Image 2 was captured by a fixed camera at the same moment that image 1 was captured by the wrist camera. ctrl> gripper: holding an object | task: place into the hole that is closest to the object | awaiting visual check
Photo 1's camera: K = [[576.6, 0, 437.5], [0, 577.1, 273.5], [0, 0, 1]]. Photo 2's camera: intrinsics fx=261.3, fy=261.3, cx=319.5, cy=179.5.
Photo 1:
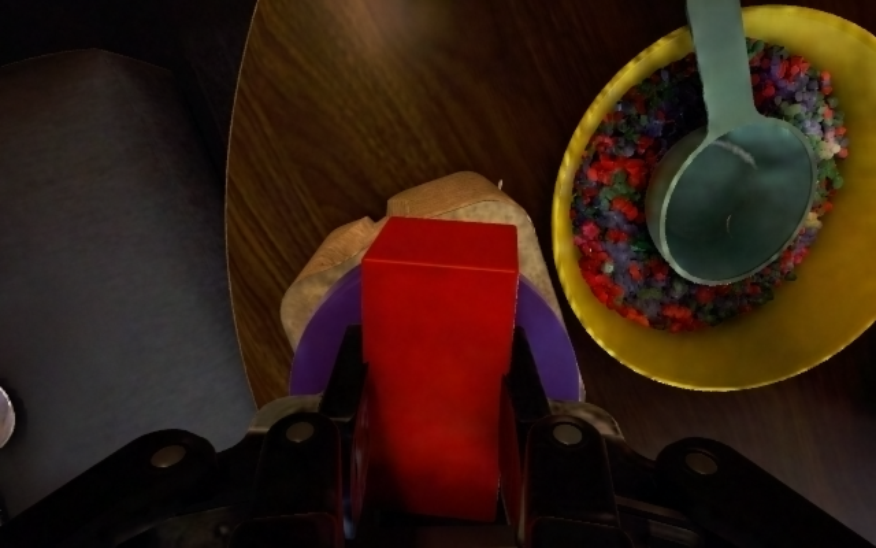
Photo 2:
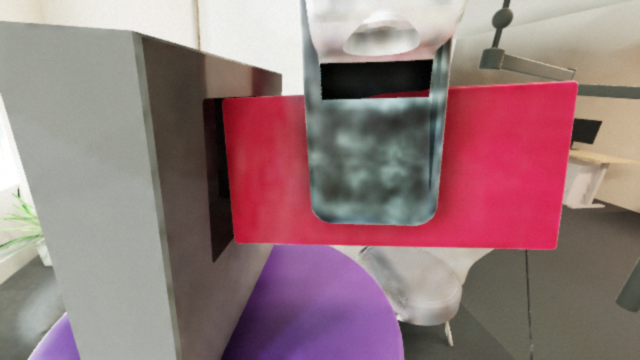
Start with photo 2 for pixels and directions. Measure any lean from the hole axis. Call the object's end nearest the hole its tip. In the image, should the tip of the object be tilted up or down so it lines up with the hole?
up
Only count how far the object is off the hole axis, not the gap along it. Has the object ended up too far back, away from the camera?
Yes
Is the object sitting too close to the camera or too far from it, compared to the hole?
Too far
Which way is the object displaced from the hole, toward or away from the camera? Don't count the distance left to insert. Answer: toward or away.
away
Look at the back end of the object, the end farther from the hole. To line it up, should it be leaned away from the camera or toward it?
Away
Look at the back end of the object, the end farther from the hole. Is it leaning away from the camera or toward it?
Toward it
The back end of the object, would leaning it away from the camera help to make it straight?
Yes
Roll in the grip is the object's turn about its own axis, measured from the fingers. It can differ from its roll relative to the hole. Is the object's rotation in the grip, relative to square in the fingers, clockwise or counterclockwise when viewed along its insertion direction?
Clockwise
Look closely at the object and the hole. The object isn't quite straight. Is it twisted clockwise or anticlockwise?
clockwise
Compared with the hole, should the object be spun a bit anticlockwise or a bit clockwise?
anticlockwise
